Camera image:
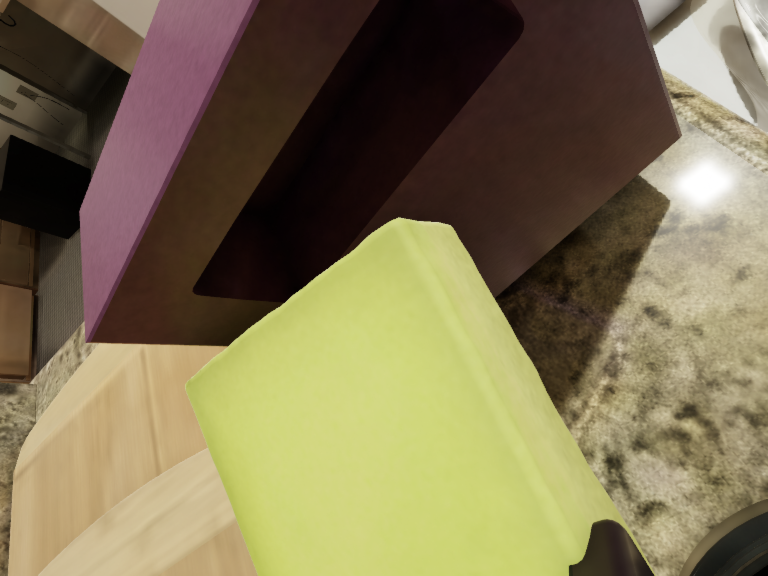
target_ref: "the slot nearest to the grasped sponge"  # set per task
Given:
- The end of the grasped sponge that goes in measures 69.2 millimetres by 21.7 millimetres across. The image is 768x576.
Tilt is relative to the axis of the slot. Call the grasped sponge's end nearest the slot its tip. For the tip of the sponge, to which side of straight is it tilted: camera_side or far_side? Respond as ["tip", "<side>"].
["tip", "camera_side"]
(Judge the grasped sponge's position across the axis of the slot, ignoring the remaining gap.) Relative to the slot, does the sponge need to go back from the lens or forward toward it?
Forward toward the lens, 20.5 mm.
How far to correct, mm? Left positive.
-19.0 mm
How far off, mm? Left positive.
19.0 mm
